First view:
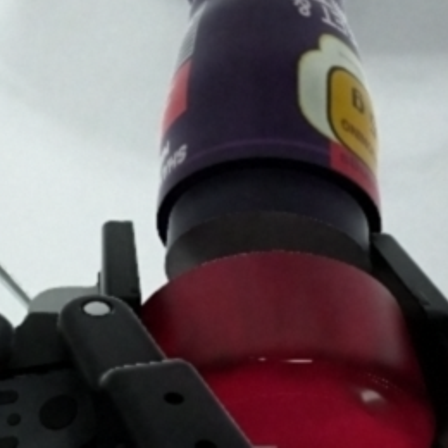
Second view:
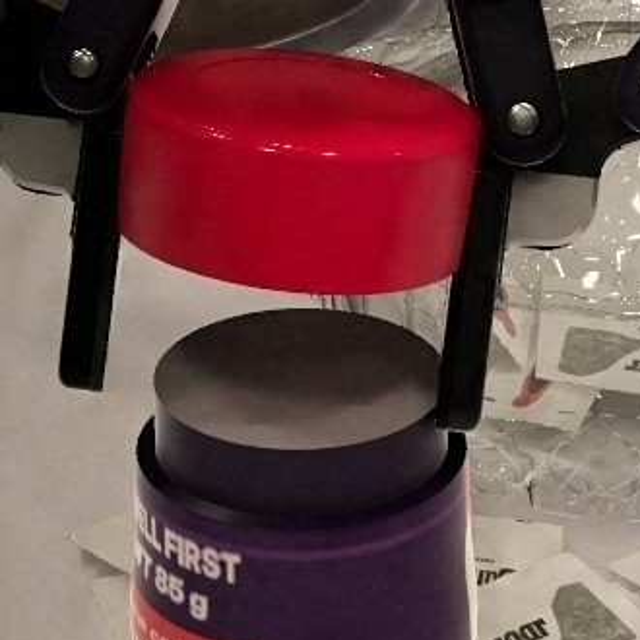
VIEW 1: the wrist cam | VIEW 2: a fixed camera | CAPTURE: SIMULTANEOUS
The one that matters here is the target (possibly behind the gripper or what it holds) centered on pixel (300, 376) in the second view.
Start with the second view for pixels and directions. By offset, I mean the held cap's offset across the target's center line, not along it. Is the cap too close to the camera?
No.

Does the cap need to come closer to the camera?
Yes.

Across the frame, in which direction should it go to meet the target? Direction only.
right

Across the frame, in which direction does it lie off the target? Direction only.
left

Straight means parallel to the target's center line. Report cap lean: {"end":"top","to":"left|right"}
{"end":"top","to":"right"}

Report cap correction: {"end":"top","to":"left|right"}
{"end":"top","to":"left"}

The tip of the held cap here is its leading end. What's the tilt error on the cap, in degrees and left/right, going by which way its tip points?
7° left

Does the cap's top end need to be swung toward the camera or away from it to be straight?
The top end needs to be swung toward the camera.

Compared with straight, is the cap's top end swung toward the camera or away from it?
The top end is swung away from the camera.
